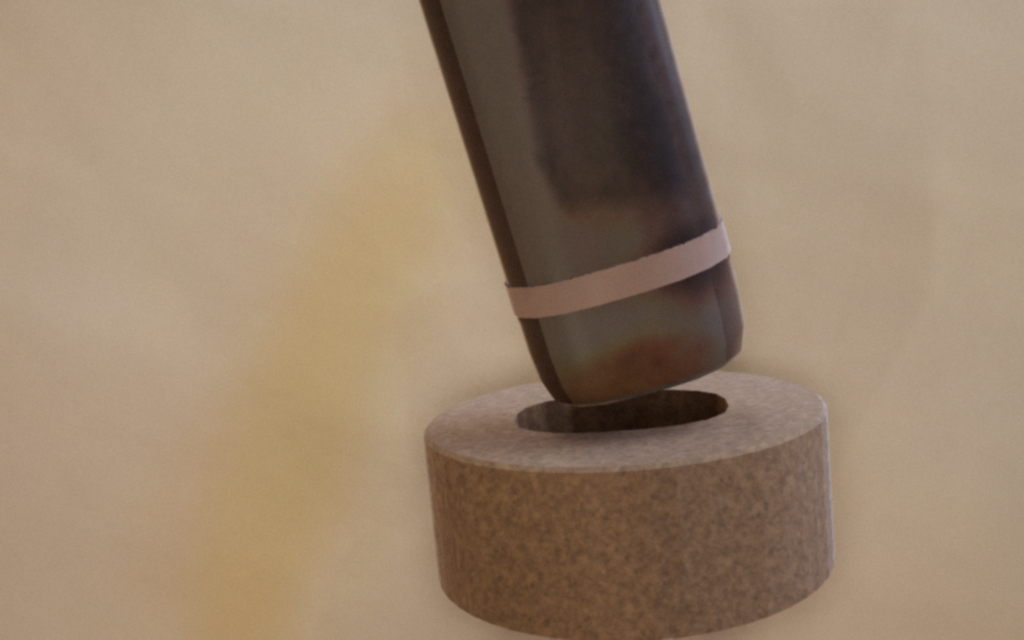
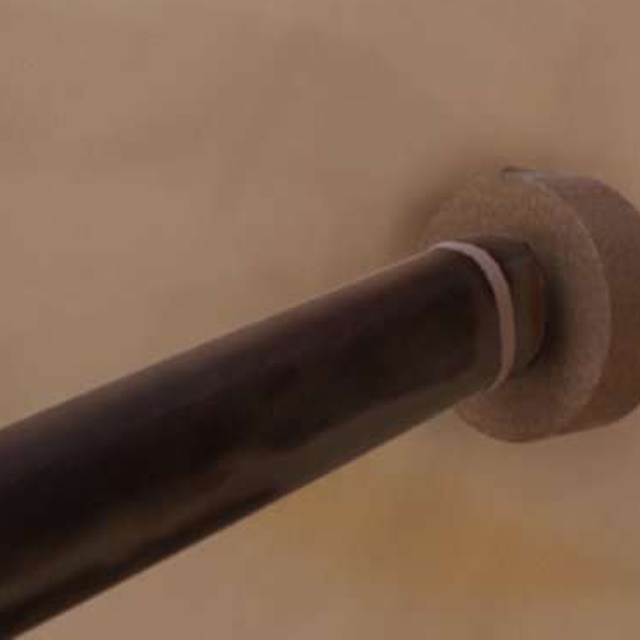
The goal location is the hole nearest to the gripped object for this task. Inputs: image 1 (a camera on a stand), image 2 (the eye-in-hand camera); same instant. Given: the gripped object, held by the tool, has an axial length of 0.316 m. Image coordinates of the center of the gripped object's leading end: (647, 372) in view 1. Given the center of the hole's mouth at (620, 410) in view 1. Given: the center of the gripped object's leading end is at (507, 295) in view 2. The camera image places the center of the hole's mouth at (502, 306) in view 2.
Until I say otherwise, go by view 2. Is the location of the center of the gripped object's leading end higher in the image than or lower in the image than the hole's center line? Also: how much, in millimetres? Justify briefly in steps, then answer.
Leading end at (507, 295), hole at (502, 306)
Gap along the axis ≈ 7.2 mm
Pushed straight in, it lands at (529, 293)
Its miss has a component of 11.0 px toward the top of the picture
Scale that way ≈ 4.43 px/mm
Offset = 11.0 / 4.43 = 2.5 mm
=> 2.5 mm higher
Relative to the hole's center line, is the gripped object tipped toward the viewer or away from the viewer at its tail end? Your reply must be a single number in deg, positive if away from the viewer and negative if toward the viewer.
-4
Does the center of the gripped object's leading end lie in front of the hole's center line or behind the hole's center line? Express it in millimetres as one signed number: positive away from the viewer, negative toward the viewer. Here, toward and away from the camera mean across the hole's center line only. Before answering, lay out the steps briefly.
View 2: leading end at (507, 295), hole at (502, 306)
View 1: leading end at (647, 372), hole at (620, 410)
Let g be the gap along the axis, d the offset away from view 2's camera, and s the offset downward in view 2
s ≈ -2.5 mm
In view 2 it looks -1.5 mm out along the axis: 0.68 g + 0.73 d = -1.5
In view 1 it looks 5.2 mm out along the axis: 0.97 g + 0.23 d - 0.05 s = 5.2
Solving: g = 7.3 mm, d = -8.9 mm
=> -8.9
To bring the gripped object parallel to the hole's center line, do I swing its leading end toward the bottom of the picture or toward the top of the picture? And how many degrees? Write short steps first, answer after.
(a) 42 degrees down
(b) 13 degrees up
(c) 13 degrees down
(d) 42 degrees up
Leading end at (507, 295)
50 mm back along its center line: (358, 367)
If it were straight, that would be at (336, 310)
The difference has a component of 58.0 px toward the bottom of the picture
At about 5.2 px/mm, that's 58.0 / 5.2 = 11.2 mm
Its tail end leans asin(11.2 / 50) = 13° that way, so its leading end points toward the top of the picture
=> c
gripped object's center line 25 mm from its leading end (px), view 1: (600, 210)
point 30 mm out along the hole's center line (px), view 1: (605, 216)
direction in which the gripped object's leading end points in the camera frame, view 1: [0.30, 0.93, 0.23]
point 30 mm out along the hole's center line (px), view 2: (408, 316)
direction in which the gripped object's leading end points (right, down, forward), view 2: [0.65, -0.16, 0.74]
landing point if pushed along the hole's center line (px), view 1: (651, 420)
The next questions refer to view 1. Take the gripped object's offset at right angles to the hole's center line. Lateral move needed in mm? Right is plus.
-4.5 mm
